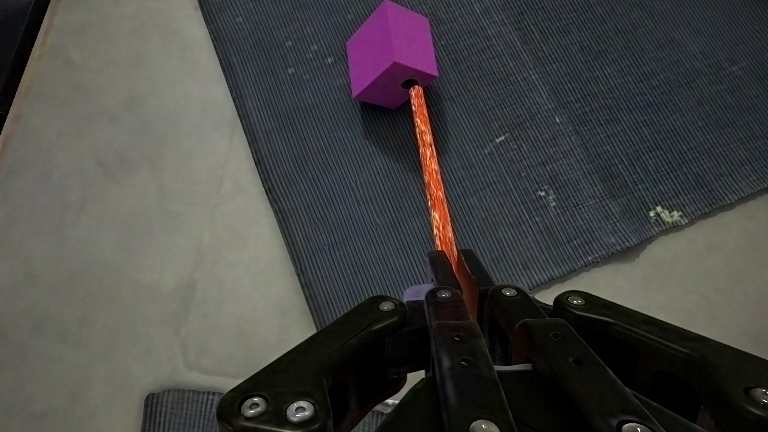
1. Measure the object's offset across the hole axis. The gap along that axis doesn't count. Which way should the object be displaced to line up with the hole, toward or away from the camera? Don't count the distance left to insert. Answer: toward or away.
away
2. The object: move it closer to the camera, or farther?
Farther
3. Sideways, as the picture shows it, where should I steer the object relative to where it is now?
Further left
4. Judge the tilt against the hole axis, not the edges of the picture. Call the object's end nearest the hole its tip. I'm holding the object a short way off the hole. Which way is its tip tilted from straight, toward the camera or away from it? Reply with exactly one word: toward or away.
away
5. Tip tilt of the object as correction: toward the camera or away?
As correction, the tip should be tilted 28° toward the camera.
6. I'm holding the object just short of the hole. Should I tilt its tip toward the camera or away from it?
Toward the camera.
